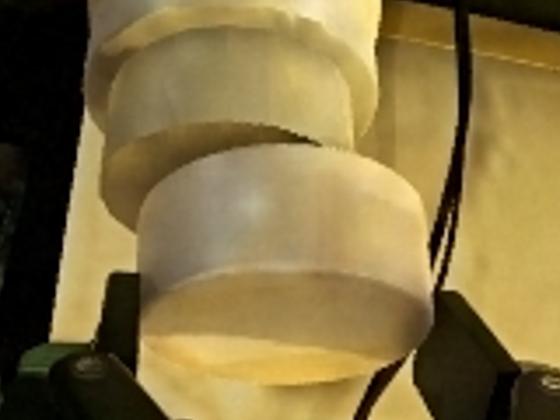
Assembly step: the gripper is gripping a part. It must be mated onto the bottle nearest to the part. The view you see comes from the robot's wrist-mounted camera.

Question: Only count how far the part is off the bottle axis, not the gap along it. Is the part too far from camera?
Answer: Yes
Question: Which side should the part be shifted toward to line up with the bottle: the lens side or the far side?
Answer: the lens side
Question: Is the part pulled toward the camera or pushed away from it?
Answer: pushed
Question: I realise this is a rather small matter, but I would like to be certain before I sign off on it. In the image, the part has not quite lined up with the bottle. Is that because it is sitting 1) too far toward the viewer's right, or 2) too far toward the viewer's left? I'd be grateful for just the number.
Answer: 1
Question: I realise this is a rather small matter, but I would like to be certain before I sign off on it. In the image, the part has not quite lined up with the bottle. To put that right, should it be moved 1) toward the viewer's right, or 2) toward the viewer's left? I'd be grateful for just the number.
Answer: 2
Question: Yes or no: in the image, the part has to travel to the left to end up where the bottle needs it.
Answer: Yes
